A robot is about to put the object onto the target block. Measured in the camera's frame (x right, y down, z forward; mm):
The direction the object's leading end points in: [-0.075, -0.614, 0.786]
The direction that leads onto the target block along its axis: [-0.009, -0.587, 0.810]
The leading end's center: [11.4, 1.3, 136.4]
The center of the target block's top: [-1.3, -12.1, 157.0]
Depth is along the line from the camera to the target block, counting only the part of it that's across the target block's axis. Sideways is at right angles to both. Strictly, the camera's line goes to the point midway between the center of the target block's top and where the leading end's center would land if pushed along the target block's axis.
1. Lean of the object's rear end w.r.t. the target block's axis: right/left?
Right

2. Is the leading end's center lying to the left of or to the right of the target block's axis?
Right

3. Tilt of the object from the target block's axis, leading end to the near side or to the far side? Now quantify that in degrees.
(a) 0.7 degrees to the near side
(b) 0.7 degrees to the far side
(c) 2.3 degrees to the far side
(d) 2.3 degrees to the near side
d
